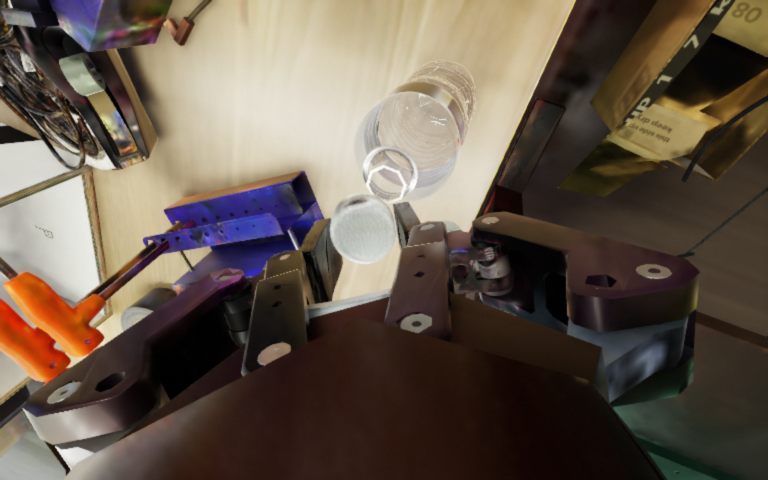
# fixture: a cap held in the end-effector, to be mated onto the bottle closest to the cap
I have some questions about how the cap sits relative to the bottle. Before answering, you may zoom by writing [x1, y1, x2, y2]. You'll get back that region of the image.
[300, 130, 440, 270]
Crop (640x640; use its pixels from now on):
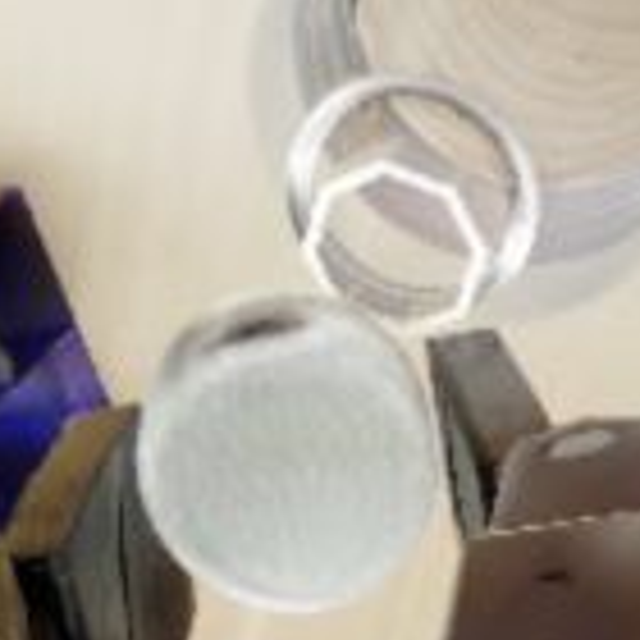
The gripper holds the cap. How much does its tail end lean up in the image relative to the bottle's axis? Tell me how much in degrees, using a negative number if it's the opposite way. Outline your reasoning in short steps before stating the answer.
Leading end at (288, 429)
10 mm back along its center line: (283, 464)
If it were straight, that would be at (252, 484)
The difference has a component of 21.2 px up in the image
At about 10.06 px/mm, that's 21.2 / 10.06 = 2.1 mm
Its tail end leans asin(2.1 / 10) = 12° that way, so its leading end points down in the image
Answer: 12
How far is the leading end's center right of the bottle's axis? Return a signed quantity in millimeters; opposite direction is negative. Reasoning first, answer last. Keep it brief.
Leading end at (288, 429), bottle at (392, 252)
Gap along the axis ≈ 44.1 mm
Pushed straight on, it lands at (410, 240)
Its miss has a component of 17.6 px right
Scale that way ≈ 8.76 px/mm
Offset = 17.6 / 8.76 = 2.0 mm
Answer: 2.0
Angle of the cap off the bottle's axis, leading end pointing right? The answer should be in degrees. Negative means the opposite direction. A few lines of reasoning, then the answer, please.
Leading end at (288, 429)
10 mm back along its center line: (283, 464)
If it were straight, that would be at (252, 484)
The difference has a component of 30.6 px right
At about 11.23 px/mm, that's 30.6 / 11.23 = 2.7 mm
Its tail end leans asin(2.7 / 10) = 16° that way, so its leading end points left
Answer: -16
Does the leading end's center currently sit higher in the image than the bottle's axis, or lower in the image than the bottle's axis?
higher
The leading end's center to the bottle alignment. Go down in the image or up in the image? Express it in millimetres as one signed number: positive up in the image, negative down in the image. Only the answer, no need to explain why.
-1.6
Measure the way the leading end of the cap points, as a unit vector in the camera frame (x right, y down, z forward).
[-0.02, -0.33, 0.94]
